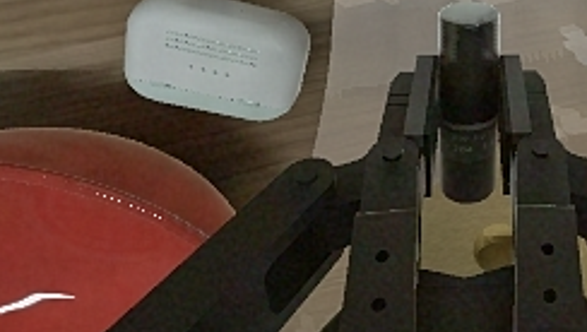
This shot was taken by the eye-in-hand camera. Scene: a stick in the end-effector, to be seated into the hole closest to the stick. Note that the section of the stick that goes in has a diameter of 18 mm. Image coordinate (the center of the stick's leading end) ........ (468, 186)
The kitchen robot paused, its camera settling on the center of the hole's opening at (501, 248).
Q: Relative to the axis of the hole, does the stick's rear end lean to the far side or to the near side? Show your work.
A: Leading end at (468, 186)
50 mm back along its center line: (469, 47)
If it were straight, that would be at (472, 63)
The difference has a component of 17.6 px to the far side
At about 2.08 px/mm, that's 17.6 / 2.08 = 8.5 mm
Its rear end leans asin(8.5 / 50) = 10° that way, so its leading end points to the near side
Answer: far side
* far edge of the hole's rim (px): (502, 224)
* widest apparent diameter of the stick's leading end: 55 px
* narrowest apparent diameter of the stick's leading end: 38 px
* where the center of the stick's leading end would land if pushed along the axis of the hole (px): (465, 249)
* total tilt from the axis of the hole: 10 degrees
